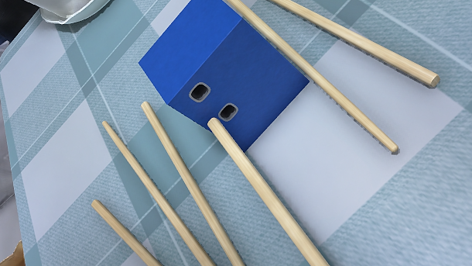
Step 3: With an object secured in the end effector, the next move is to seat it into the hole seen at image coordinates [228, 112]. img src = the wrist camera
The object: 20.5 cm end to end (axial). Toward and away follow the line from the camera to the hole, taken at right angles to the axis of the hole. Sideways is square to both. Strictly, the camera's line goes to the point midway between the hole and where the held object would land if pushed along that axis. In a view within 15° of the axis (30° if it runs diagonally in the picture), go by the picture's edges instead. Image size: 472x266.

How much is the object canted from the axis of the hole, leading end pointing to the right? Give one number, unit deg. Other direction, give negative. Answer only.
1
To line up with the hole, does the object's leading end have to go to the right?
Yes
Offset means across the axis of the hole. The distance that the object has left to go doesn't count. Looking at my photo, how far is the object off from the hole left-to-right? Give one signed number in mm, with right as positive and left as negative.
-8.4 mm
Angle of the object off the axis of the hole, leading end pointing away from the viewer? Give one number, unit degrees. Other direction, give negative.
-1
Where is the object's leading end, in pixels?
(212,122)
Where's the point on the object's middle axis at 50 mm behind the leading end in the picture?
(266,193)
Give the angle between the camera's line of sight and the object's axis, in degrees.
44 degrees
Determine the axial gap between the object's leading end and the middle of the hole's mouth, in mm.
2.7 mm
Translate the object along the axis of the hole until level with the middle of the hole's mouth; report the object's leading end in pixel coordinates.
(210,118)
